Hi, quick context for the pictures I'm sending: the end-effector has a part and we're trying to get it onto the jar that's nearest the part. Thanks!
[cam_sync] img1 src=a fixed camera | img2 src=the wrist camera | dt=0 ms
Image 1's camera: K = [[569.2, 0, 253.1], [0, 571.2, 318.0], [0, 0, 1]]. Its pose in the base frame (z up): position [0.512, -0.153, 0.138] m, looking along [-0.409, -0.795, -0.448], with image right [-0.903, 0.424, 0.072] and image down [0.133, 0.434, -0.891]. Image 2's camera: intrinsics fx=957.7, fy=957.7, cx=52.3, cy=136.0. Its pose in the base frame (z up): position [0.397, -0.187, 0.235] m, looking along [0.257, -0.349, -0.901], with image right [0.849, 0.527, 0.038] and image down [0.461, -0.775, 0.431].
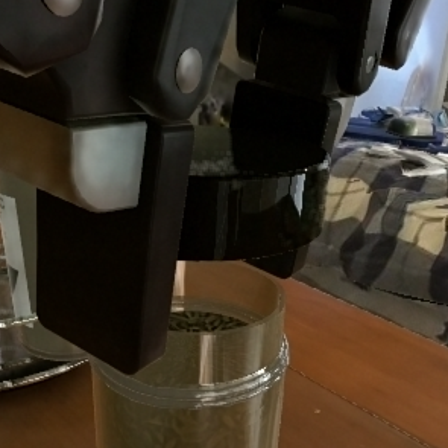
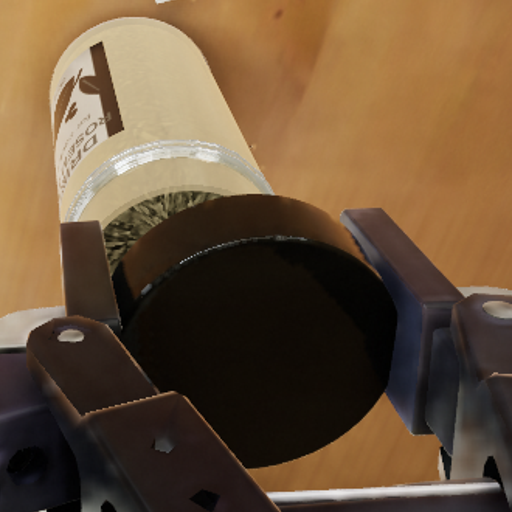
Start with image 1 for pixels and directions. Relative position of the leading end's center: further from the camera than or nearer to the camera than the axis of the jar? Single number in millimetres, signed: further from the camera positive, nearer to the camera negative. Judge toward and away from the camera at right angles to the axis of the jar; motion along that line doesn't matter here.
-8.0
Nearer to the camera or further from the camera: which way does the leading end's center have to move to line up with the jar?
Further
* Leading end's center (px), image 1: (200, 216)
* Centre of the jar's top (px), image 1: (192, 290)
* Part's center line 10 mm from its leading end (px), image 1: (201, 160)
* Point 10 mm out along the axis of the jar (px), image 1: (193, 244)
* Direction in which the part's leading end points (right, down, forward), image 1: [-0.05, 0.89, 0.46]
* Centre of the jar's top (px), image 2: (183, 280)
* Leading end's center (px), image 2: (237, 312)
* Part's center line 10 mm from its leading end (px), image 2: (252, 352)
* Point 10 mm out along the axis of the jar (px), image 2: (192, 312)
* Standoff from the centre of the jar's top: 18.2 mm
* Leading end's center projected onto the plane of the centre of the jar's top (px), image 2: (215, 252)
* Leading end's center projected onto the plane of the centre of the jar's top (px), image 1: (198, 306)
